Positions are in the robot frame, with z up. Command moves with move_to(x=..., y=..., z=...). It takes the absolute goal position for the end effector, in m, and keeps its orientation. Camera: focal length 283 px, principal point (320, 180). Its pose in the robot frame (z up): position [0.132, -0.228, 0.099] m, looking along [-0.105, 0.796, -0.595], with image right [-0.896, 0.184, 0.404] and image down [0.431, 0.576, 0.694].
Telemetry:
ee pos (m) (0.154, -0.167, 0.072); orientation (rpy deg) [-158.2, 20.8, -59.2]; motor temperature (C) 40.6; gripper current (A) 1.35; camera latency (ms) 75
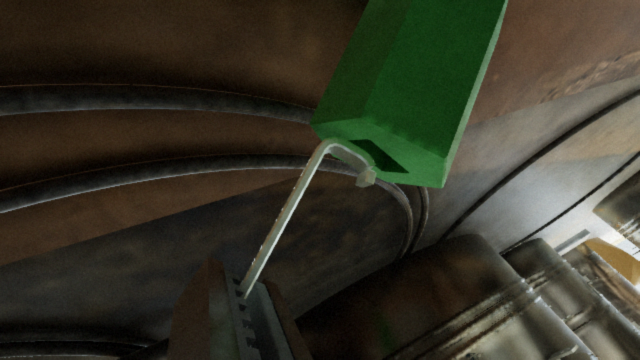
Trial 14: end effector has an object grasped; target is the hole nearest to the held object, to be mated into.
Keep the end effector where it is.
move_to(x=0.154, y=-0.167, z=0.072)
